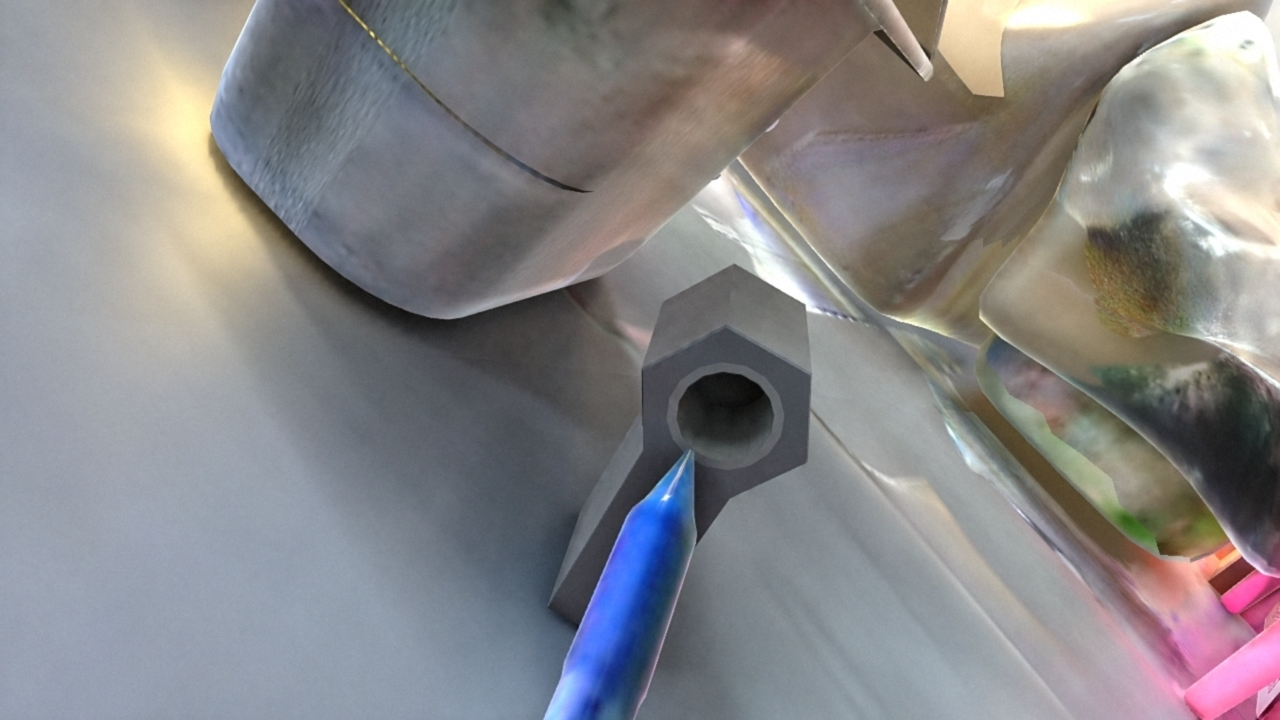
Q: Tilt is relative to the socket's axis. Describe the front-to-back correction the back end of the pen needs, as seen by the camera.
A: Leaning toward the camera

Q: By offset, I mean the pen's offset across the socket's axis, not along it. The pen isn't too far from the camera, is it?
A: Yes, it is.

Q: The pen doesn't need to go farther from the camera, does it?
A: No, it doesn't.

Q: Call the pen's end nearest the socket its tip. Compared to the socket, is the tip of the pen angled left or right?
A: Right.

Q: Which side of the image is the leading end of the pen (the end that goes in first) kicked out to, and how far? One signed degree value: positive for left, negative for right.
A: -6°

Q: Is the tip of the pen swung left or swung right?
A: It's swung right.

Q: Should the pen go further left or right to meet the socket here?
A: right

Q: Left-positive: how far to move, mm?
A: -4 mm
